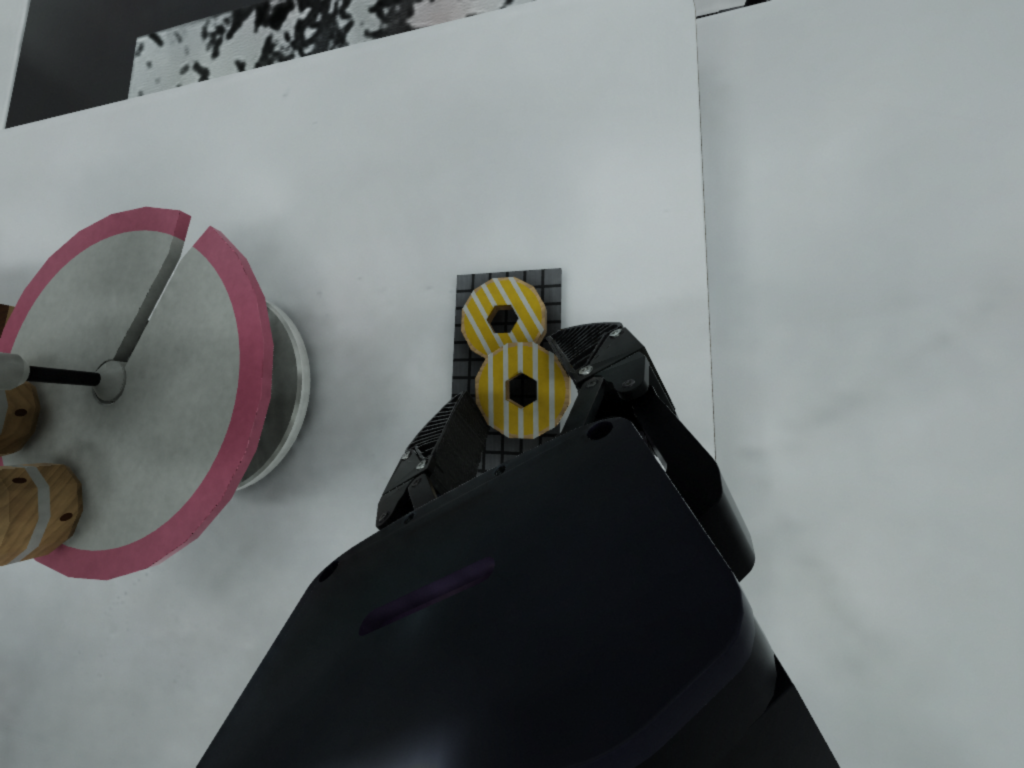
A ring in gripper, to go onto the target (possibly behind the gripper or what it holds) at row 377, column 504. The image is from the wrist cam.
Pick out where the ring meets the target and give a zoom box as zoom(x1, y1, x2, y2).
zoom(170, 190, 710, 730)
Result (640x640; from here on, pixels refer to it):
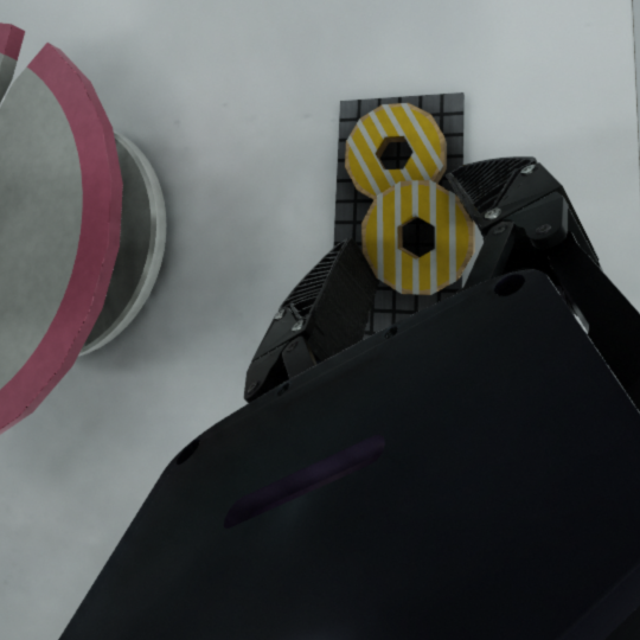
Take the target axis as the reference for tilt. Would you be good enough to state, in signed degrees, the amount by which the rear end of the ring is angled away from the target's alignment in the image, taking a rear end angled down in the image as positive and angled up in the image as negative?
+8°
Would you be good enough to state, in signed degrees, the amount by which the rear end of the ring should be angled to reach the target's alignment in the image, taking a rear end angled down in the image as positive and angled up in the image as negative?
-8°
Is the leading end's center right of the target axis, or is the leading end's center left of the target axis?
Right
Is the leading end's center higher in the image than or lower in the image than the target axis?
Lower
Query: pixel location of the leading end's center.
(420, 236)
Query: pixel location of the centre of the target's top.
(396, 222)
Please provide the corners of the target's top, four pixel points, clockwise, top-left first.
(339, 100), (464, 91), (461, 363), (328, 353)
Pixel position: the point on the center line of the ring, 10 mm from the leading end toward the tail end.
(415, 237)
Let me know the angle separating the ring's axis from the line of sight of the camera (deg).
12°
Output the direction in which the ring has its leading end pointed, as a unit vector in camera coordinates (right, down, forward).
[0.24, -0.02, 0.97]
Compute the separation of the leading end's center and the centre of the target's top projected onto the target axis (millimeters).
15 mm
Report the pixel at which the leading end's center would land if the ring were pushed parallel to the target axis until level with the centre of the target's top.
(424, 239)
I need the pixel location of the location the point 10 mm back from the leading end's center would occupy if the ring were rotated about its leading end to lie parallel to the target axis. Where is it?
(416, 234)
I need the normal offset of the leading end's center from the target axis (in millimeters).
18 mm
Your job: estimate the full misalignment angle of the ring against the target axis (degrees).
8°
